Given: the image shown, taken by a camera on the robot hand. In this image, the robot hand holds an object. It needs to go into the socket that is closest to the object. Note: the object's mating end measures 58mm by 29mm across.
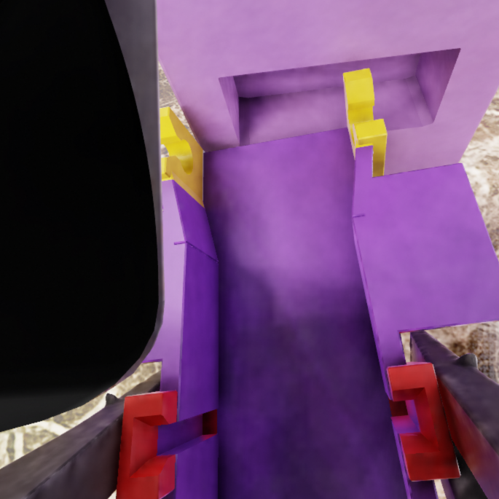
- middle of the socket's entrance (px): (337, 104)
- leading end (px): (266, 119)
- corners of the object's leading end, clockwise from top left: (145, 110), (369, 67), (369, 126), (188, 158)
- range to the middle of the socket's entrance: 11.6 cm
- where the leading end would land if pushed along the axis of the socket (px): (265, 109)
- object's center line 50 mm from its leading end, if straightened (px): (280, 308)

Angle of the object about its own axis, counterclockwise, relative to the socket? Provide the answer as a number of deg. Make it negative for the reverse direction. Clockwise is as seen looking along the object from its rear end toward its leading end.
6

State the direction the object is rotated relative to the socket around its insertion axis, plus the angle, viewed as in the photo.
counterclockwise, 6°

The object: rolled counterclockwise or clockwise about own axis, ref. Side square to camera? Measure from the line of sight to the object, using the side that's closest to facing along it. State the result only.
counterclockwise

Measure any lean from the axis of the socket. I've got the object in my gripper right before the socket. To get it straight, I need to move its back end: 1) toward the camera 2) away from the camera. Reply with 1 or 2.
1

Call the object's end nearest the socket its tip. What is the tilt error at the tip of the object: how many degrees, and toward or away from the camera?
5° toward the camera
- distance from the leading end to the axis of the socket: 2.1 cm
